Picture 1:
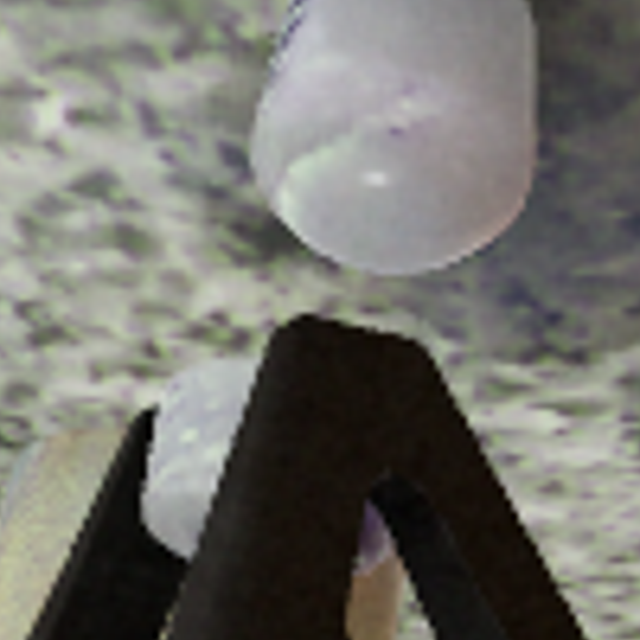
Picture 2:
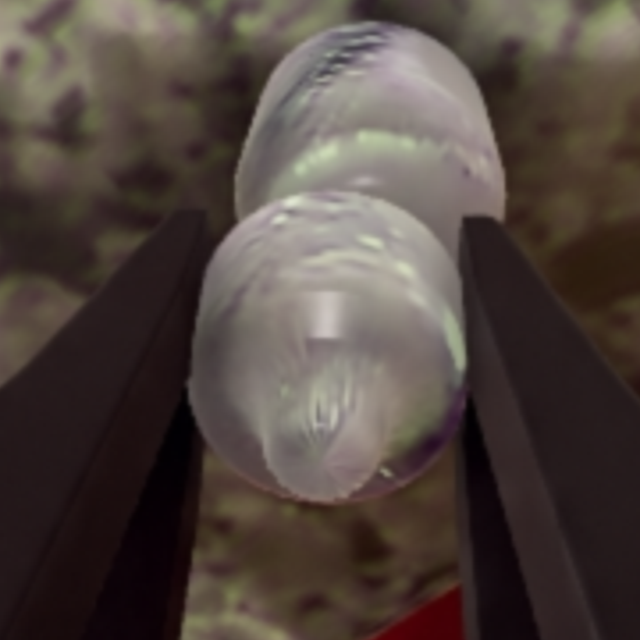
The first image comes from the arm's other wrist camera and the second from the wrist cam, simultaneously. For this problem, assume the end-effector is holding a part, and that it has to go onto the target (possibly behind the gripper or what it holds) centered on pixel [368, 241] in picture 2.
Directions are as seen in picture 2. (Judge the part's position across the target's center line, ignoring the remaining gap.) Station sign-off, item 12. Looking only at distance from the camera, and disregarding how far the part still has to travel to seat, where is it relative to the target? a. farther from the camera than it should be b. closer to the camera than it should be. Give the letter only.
b
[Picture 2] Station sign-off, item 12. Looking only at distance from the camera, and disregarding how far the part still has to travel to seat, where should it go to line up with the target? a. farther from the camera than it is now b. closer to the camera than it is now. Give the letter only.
a
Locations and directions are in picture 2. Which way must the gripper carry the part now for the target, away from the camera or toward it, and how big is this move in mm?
Away from the camera, 6 mm.
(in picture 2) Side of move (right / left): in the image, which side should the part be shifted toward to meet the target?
Right
